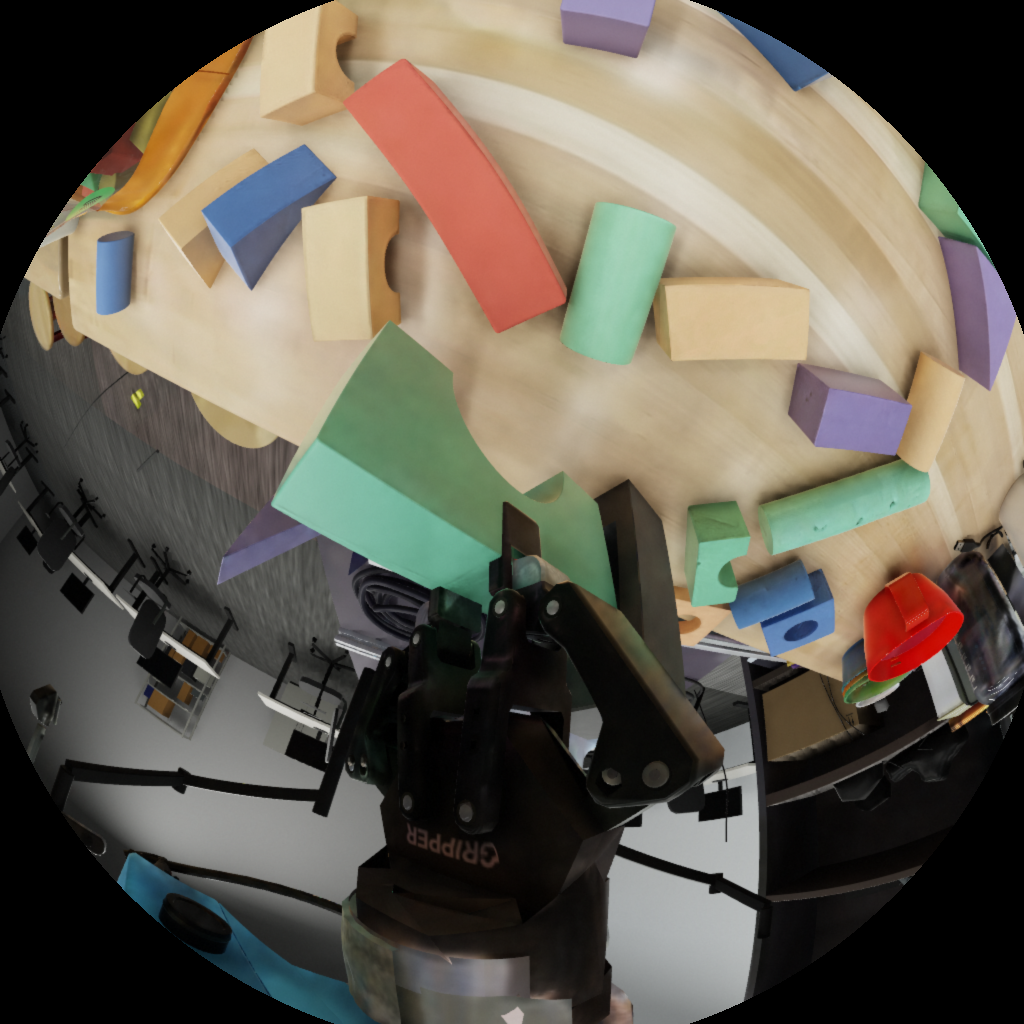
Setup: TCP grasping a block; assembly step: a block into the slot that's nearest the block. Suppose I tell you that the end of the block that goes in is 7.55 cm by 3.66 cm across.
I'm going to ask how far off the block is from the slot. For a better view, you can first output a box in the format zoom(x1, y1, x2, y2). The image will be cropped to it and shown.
zoom(160, 230, 680, 750)
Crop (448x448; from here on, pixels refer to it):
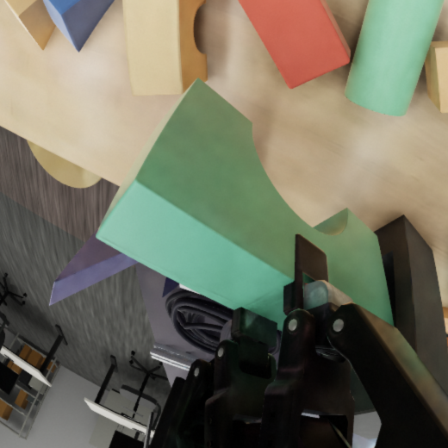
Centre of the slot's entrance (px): [371, 301]
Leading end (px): [362, 293]
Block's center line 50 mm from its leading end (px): [312, 259]
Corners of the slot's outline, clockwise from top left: [352, 271], [392, 250], [396, 342], [344, 359]
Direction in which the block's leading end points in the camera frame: [0.66, 0.47, 0.59]
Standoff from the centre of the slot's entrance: 10.0 mm
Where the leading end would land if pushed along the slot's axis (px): [371, 301]
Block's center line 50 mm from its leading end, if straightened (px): [309, 245]
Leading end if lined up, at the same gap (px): [362, 293]

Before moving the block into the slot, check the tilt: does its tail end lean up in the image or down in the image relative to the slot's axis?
Down

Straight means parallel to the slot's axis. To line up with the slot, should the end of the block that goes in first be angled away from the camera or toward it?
toward

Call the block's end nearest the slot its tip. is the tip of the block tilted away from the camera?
yes
